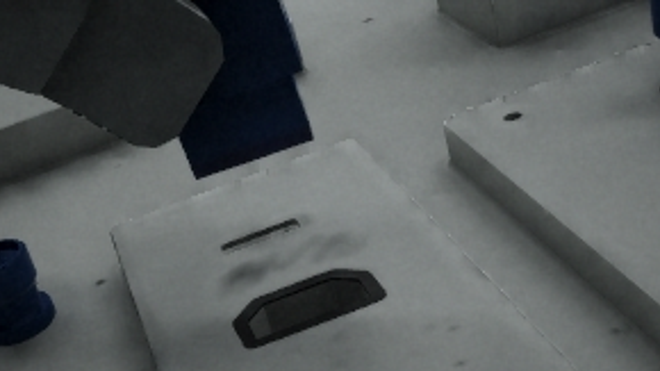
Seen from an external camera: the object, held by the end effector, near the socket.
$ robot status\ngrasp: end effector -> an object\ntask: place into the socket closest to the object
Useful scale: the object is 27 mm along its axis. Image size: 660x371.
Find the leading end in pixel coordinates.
(253, 149)

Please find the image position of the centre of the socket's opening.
(304, 303)

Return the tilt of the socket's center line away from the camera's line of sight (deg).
60°

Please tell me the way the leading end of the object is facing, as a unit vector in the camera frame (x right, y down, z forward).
[0.33, 0.80, 0.50]

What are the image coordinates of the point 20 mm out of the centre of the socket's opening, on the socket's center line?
(270, 189)

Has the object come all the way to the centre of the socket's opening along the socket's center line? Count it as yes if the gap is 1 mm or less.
no

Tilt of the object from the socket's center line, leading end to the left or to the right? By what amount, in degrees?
right, 3°
